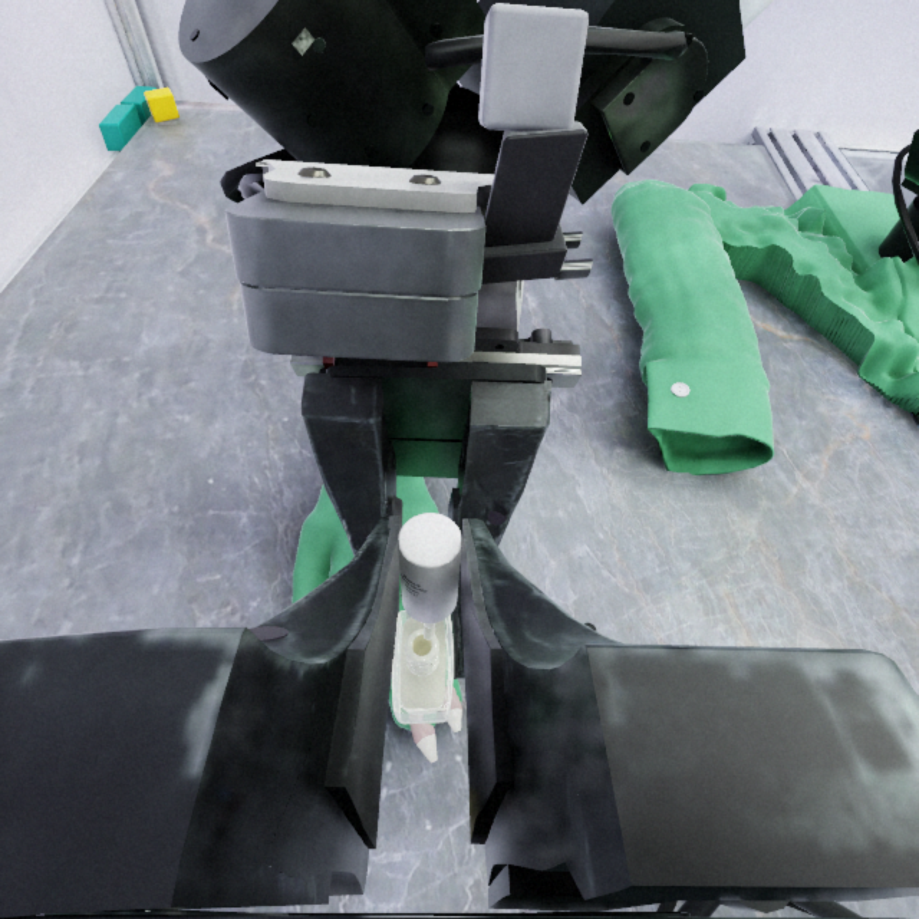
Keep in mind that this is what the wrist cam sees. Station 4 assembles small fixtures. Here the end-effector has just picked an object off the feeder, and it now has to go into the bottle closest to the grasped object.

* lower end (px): (429, 636)
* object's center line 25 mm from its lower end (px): (429, 600)
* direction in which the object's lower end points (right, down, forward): [-0.04, 0.65, 0.76]
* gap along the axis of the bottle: 8 mm
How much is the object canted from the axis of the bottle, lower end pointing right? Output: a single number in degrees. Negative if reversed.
0.1
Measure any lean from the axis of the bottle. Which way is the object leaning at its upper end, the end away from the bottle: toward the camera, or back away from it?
Back away from it
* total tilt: 4.2 degrees
